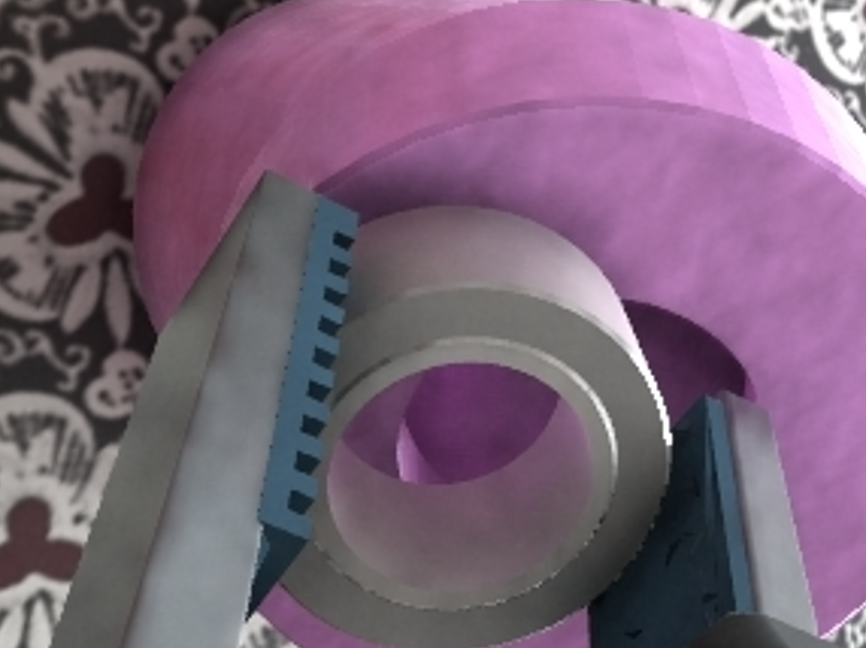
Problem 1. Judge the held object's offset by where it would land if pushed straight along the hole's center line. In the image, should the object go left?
No
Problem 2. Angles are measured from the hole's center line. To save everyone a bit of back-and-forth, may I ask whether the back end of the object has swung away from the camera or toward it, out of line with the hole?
Toward
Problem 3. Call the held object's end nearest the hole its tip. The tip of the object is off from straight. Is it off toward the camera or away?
away
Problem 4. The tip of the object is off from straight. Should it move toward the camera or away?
toward
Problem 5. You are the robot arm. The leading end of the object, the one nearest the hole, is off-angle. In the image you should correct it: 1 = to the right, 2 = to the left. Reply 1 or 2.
1
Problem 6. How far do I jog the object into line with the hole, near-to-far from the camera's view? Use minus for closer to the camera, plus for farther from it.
+13.7 mm
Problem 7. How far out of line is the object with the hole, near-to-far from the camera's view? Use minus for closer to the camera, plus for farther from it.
-13.7 mm
